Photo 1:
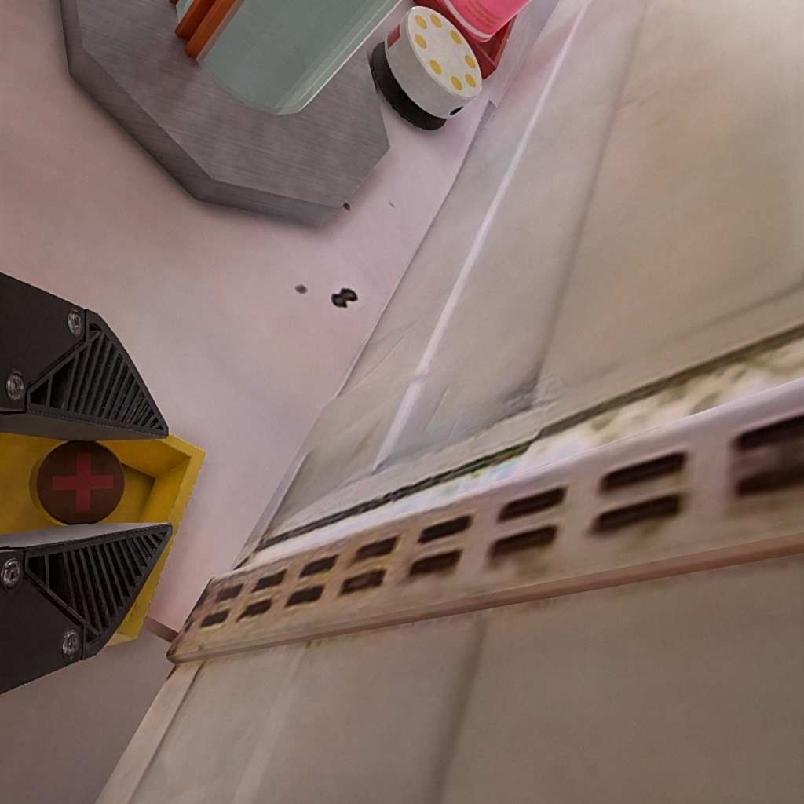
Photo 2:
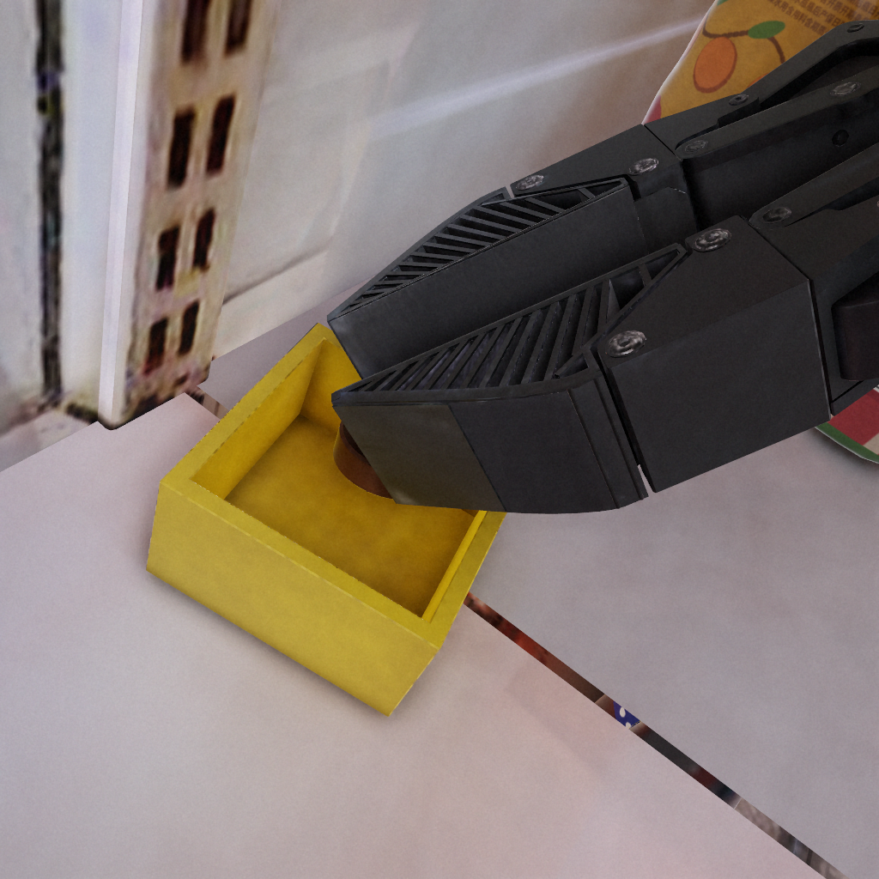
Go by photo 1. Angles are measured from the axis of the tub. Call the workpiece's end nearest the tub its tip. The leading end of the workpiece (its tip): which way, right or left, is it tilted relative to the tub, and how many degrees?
Left, 4.9°
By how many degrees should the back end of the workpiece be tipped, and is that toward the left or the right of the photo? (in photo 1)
4.9°, toward the left.
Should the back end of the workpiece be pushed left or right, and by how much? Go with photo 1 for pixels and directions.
Left, 4.9°
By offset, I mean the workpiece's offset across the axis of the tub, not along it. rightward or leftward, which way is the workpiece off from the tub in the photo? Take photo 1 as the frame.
leftward
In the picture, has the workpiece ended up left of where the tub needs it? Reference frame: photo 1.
Yes
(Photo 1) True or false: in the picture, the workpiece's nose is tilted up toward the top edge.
True
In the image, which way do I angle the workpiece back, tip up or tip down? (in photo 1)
Tip down
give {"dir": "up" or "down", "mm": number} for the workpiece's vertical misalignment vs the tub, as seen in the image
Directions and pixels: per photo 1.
{"dir": "up", "mm": 2.3}
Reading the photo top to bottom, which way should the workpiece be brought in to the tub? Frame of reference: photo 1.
Toward the bottom
